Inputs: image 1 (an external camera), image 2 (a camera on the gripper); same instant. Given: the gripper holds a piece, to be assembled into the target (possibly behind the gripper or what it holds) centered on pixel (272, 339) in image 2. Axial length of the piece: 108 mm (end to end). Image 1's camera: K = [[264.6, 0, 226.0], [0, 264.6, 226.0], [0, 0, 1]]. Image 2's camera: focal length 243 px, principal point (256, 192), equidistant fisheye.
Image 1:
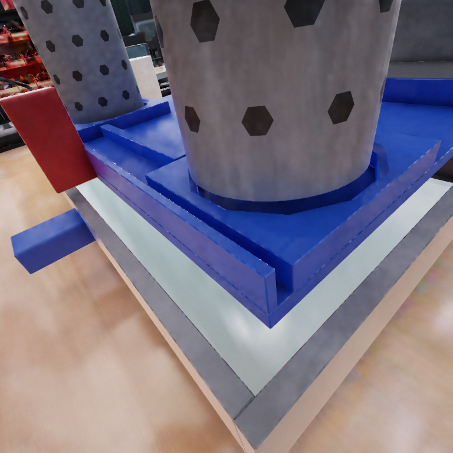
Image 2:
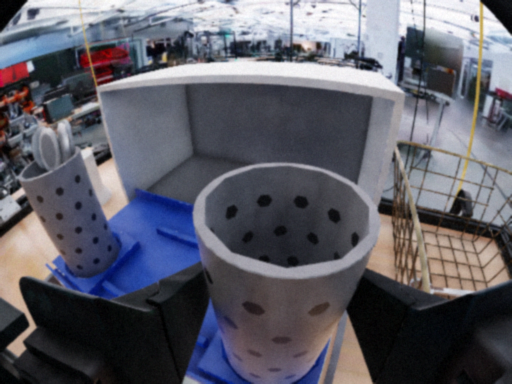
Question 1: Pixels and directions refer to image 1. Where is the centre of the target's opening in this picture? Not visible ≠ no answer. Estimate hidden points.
(280, 158)
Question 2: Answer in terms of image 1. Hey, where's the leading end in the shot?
(274, 156)
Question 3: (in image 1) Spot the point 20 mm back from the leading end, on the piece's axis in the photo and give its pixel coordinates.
(272, 92)
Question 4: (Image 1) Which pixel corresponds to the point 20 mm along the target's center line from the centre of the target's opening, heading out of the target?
(277, 98)
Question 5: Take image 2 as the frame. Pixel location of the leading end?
(272, 344)
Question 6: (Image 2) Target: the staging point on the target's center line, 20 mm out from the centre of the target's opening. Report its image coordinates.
(274, 327)
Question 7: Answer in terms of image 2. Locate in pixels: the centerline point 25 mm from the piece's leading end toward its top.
(274, 327)
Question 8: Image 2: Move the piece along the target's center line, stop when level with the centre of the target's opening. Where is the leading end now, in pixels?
(272, 345)
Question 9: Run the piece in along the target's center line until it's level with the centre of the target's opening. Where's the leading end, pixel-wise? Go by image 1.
(274, 163)
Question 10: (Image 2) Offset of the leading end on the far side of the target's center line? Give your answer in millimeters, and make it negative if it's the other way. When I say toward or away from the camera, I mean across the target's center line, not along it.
-4.2
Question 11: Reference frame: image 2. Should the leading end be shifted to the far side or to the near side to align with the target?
far side
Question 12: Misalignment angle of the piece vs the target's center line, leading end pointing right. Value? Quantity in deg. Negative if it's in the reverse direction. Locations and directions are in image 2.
0
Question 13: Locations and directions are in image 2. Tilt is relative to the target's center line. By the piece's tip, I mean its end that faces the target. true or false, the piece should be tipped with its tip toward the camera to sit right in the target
false
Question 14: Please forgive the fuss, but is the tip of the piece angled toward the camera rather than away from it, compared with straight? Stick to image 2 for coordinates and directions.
Yes
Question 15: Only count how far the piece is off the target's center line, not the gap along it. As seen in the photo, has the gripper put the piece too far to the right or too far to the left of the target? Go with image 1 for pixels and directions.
It has put it too far to the left.
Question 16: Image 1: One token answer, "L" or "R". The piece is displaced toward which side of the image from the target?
L
